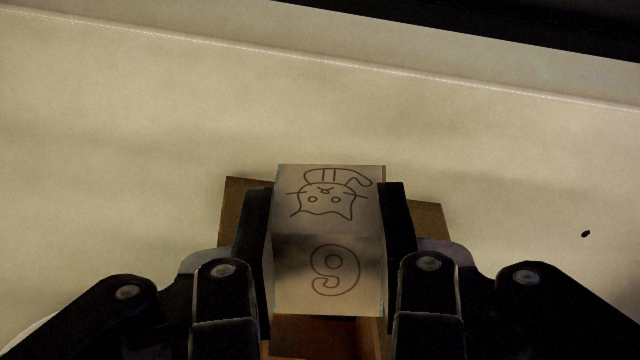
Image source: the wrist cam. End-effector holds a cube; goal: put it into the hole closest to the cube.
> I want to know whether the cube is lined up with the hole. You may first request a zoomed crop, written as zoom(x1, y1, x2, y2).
zoom(190, 80, 470, 360)
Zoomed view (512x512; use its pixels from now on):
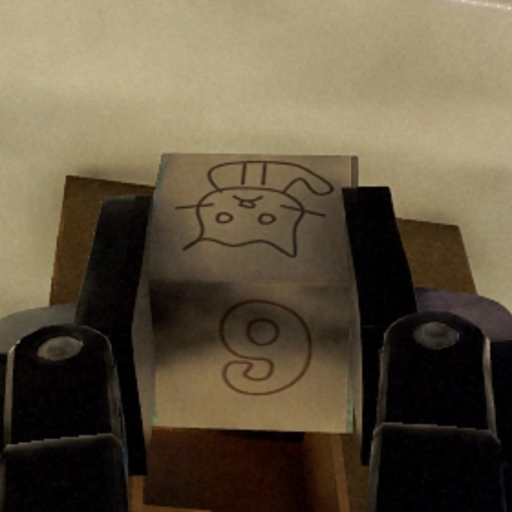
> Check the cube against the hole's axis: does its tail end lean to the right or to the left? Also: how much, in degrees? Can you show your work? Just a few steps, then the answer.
Leading end at [257, 360]
20 mm back along its center line: [254, 263]
If it were straight, that would be at [284, 265]
The difference has a component of 29.7 px to the left
At about 6.83 px/mm, that's 29.7 / 6.83 = 4.3 mm
Its tail end leans asin(4.3 / 20) = 12° that way, so its leading end points to the right
=> left, 12°
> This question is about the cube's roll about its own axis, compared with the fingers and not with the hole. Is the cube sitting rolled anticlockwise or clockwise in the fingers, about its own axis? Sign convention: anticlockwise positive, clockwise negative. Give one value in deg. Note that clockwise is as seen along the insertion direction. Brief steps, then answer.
Across its leading end, its midline runs from [163, 358] to [353, 363]
Square in the fingers, that would run from [162, 363] to [352, 357]
So it's rolled about 5° clockwise
=> -5
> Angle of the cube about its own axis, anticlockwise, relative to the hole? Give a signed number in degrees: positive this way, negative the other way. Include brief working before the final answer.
Across its leading end, its midline runs from [163, 358] to [353, 363]
Matched to the hole, that would run from [162, 365] to [352, 356]
So it's rolled about 6° clockwise
=> -6
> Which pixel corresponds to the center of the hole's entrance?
[239, 436]
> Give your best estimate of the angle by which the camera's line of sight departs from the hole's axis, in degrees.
43°
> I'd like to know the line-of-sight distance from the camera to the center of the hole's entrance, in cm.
21.3 cm
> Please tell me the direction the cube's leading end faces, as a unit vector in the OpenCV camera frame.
[0.03, 0.80, 0.60]
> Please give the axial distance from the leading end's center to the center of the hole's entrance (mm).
17.7 mm
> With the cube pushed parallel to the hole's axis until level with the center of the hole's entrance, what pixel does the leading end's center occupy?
[236, 436]
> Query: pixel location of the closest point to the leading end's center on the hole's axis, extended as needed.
[260, 361]
